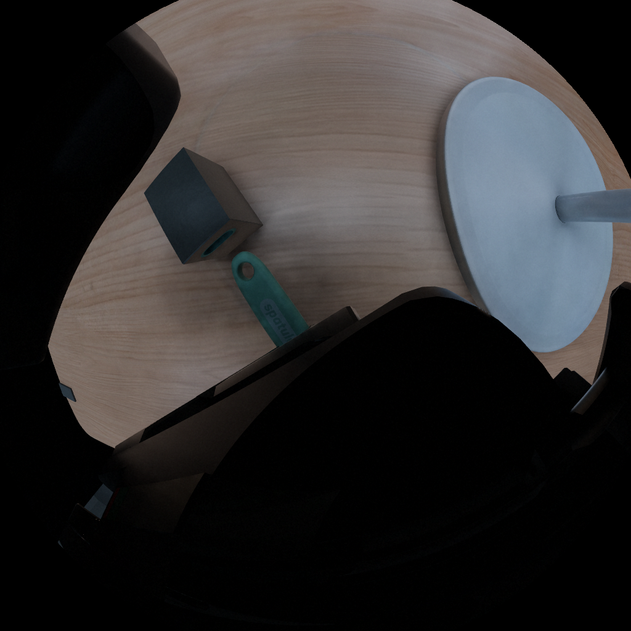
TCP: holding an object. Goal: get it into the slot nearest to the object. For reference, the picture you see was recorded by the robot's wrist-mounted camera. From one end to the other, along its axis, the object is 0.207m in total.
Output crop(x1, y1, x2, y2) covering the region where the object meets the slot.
crop(160, 180, 350, 370)
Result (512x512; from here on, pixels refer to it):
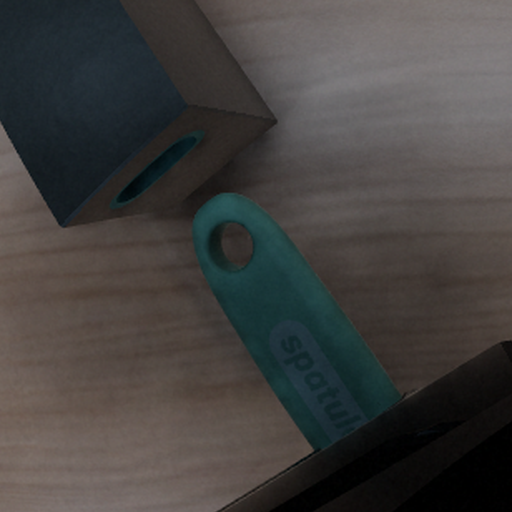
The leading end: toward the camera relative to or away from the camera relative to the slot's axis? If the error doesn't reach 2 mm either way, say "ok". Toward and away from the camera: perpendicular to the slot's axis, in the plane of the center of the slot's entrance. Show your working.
Leading end at (208, 201), slot at (155, 170)
Gap along the axis ≈ 10.7 mm
Pushed straight in, it lands at (173, 148)
Its miss has a component of 8.1 px toward the camera
Scale that way ≈ 1.86 px/mm
Offset = 8.1 / 1.86 = 4.4 mm
So: toward
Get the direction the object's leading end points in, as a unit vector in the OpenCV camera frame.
[-0.54, -0.82, -0.18]
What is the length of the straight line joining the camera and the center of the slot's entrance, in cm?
10.9 cm
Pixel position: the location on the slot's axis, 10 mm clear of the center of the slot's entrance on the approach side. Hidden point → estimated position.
(187, 218)
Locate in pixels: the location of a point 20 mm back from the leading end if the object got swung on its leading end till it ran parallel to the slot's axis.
(279, 306)
